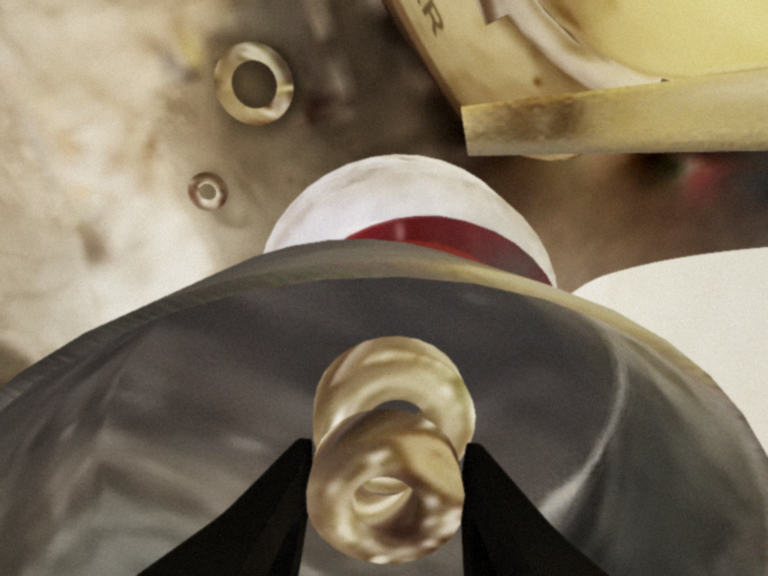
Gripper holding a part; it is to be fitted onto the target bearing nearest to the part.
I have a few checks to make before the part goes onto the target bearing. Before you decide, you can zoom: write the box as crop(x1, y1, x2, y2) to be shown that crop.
crop(230, 210, 590, 570)
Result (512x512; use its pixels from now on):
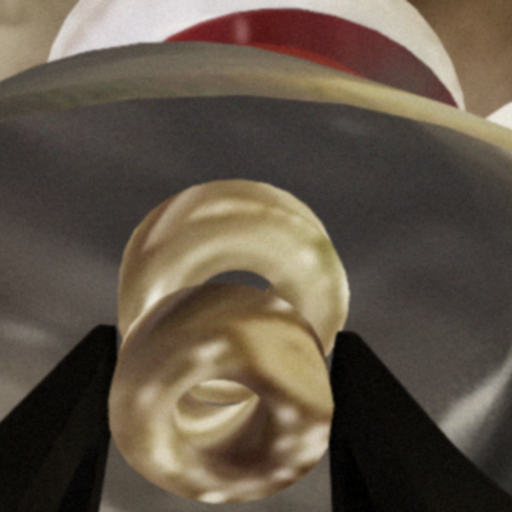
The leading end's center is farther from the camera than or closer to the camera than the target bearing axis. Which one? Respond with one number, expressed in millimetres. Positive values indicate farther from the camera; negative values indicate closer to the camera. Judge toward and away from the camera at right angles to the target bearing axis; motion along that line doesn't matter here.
5.1
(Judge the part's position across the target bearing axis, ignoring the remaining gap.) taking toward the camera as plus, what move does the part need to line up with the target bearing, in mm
+5.1 mm
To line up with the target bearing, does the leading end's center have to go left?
No
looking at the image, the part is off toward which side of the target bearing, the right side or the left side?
the left side
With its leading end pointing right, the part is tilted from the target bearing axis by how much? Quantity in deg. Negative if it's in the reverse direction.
8
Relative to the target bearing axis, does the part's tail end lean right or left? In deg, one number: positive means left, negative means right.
8
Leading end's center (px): [222, 372]
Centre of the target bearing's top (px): [235, 310]
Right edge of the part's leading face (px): [326, 361]
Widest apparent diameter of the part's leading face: 208 px
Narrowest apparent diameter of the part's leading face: 169 px
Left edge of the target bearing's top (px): [119, 332]
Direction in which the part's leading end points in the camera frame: [0.04, -0.34, 0.94]
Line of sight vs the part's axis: 40°
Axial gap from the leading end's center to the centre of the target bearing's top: 8.5 mm
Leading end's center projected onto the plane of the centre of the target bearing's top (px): [217, 338]
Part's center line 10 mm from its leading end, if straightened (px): [229, 417]
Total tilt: 8°
